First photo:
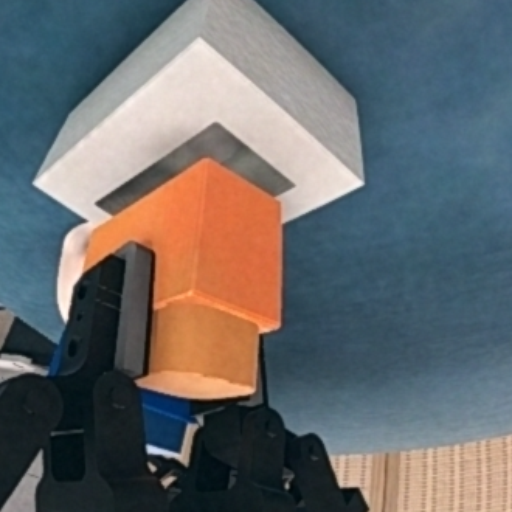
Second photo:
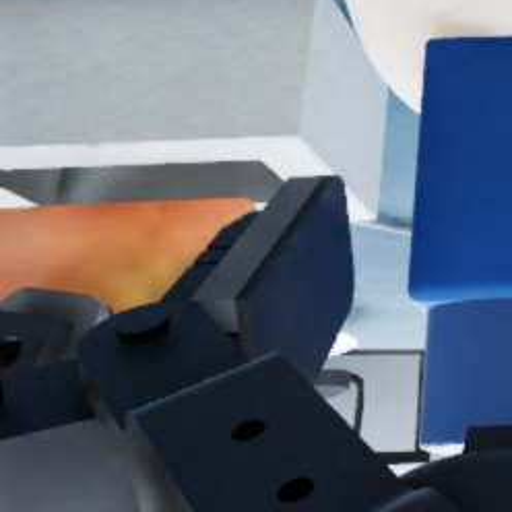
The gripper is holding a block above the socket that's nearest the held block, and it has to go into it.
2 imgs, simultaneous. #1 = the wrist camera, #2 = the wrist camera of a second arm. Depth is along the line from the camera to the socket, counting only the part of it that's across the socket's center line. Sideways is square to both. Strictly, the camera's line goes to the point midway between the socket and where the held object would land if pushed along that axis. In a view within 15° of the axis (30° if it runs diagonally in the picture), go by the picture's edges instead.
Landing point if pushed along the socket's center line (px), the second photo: [151, 188]

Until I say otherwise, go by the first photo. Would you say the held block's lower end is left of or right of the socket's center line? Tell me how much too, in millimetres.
Left, 0.5 mm

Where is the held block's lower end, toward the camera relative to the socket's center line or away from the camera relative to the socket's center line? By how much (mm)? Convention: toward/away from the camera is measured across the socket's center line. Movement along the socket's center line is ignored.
Toward, 0.2 mm
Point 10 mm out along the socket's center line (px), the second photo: [142, 227]
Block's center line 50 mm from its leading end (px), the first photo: [156, 369]
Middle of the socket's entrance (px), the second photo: [149, 187]

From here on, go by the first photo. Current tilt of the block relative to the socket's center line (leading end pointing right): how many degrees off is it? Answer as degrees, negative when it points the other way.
-5.4

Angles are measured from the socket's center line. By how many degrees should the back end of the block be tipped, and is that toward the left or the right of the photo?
5.4°, toward the left.
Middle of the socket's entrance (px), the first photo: [186, 197]
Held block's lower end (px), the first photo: [178, 219]
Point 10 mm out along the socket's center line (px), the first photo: [180, 220]
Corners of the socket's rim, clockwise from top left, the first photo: [93, 203], [216, 120], [297, 186], [164, 249]
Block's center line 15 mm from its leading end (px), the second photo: [127, 287]
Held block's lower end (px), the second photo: [143, 226]
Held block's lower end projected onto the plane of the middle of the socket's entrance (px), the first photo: [184, 196]

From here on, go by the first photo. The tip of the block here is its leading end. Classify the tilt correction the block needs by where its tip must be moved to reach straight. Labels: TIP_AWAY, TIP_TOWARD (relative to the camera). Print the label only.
TIP_AWAY

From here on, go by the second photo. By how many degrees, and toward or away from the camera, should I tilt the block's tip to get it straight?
5.3 degrees, toward the camera.

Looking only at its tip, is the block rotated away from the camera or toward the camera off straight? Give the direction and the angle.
Away from the camera, 5.3°
